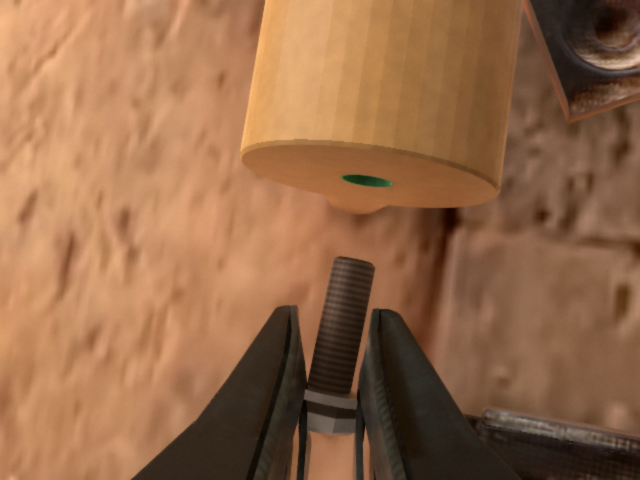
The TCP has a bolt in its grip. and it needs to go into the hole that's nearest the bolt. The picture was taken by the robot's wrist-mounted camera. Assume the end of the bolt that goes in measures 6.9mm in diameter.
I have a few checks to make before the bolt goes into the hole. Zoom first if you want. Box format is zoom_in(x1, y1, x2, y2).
zoom_in(160, 90, 510, 440)
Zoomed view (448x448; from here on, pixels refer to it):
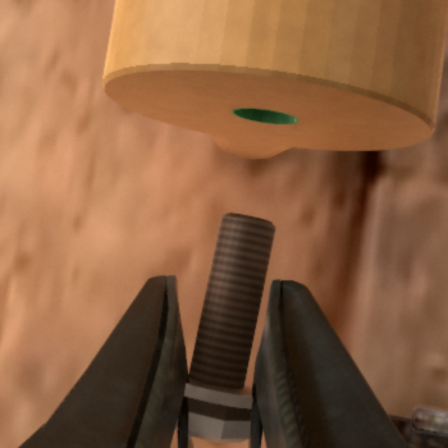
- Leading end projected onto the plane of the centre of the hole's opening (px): [264, 113]
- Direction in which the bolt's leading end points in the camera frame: [0.20, -0.97, 0.10]
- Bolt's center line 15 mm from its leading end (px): [224, 338]

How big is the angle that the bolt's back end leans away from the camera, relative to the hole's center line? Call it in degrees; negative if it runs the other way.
0
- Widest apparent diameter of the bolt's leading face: 56 px
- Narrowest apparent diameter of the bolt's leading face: 4 px
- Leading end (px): [249, 217]
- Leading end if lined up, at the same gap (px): [249, 218]
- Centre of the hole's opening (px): [264, 116]
